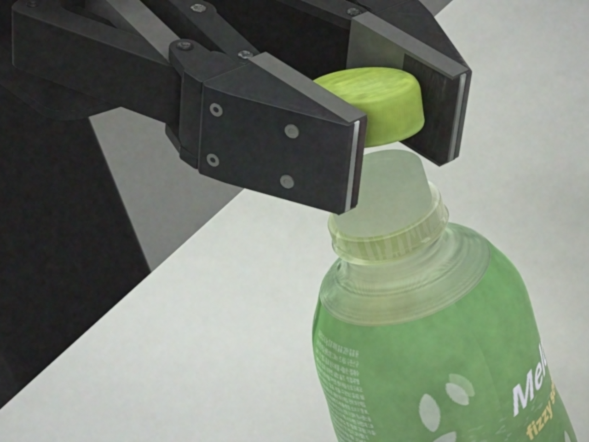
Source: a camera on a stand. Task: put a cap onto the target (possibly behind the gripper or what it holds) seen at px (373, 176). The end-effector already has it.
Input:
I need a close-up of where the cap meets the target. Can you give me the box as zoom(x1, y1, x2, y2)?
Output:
zoom(270, 20, 470, 220)
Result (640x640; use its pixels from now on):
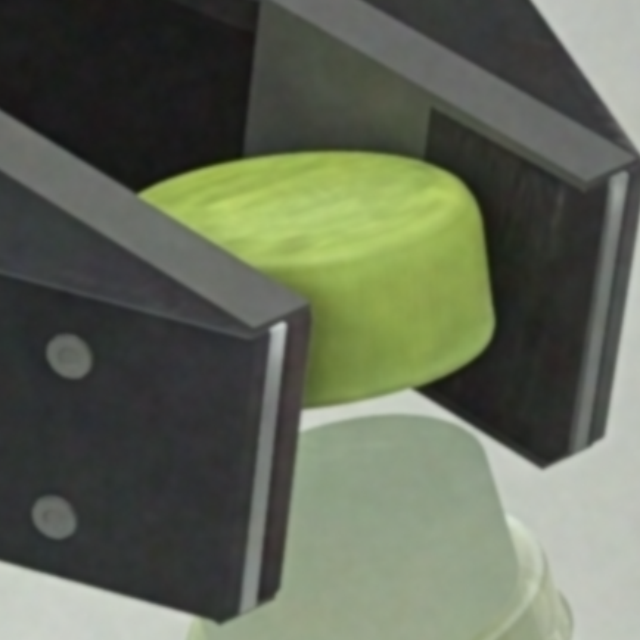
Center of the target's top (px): x=330, y=500
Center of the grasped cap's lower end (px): x=299, y=345
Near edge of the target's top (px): x=354, y=577
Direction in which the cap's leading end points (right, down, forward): [0.12, 0.92, 0.37]
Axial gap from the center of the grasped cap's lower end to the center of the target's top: 13.7 mm
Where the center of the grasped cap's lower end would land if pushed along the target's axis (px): x=345, y=490
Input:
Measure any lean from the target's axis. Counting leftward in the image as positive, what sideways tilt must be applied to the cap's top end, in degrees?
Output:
10.9°
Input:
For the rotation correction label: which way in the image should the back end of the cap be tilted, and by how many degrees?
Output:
Left, 10.9°
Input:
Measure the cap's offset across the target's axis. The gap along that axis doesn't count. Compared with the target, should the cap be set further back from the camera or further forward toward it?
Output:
Further forward
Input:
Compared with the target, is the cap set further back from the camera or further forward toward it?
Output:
Further back
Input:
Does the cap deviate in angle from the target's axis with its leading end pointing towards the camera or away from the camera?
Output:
Towards
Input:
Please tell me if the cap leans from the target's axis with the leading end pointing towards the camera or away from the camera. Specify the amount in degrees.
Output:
7.7° towards
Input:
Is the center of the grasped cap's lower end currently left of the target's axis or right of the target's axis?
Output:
Right
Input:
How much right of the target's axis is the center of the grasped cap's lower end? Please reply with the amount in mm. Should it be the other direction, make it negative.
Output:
1.4
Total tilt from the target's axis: 13.3°
